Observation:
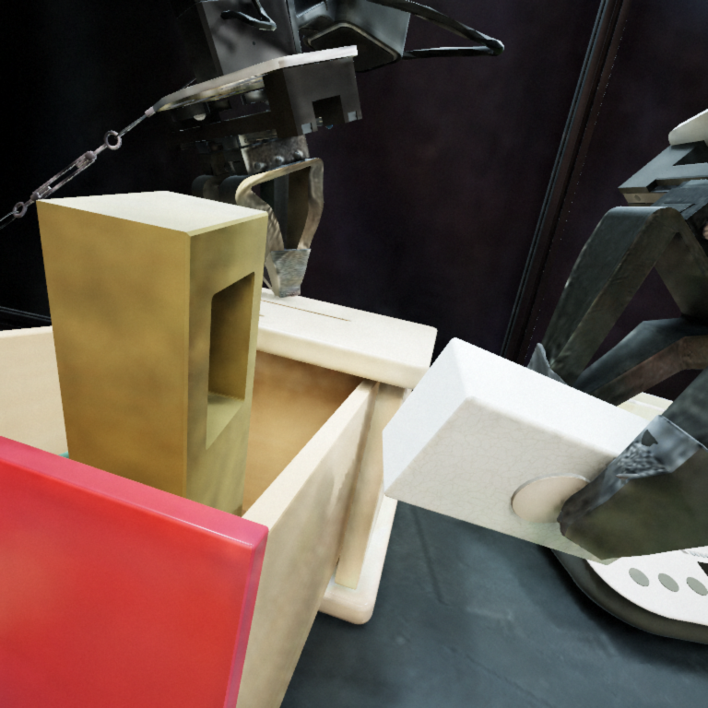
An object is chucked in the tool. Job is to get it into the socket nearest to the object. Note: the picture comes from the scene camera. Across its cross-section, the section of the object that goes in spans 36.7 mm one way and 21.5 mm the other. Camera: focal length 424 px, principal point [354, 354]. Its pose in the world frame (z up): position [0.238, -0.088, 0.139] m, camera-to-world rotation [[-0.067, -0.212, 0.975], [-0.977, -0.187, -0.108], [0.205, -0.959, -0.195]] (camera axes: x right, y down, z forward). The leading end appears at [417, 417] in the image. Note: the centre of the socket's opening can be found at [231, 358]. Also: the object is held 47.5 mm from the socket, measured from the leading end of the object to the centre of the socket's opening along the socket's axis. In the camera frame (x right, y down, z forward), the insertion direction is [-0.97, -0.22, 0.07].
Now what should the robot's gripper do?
Swing the object's back end 7° toward the top of the picture and 18° toward the viewer, pivoting on its leading end. Turn it 11° clockwise, as seen from its back end. Move the object 3.5 mm toward the top of the picture and 1.1 mm away from the viewer. Then guide it straight in.

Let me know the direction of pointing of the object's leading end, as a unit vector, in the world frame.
[-0.09, 0.98, 0.20]

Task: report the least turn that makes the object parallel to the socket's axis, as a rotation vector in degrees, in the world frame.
[-12, 2, -15]

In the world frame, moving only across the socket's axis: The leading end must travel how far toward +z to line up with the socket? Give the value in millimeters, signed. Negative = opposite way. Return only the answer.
3.1

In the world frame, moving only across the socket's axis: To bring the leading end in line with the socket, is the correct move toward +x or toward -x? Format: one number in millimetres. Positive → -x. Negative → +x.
-2.0

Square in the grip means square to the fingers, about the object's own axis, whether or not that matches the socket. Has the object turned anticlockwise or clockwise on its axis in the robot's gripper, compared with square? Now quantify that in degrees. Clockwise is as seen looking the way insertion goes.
Anticlockwise, 18°

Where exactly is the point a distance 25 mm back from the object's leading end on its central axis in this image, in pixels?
[503, 449]

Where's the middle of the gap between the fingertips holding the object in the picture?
[528, 492]

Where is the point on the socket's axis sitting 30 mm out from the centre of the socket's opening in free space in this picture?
[348, 386]

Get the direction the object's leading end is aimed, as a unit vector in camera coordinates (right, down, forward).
[-0.91, -0.36, -0.23]

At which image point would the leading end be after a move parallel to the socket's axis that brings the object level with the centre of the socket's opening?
[225, 372]
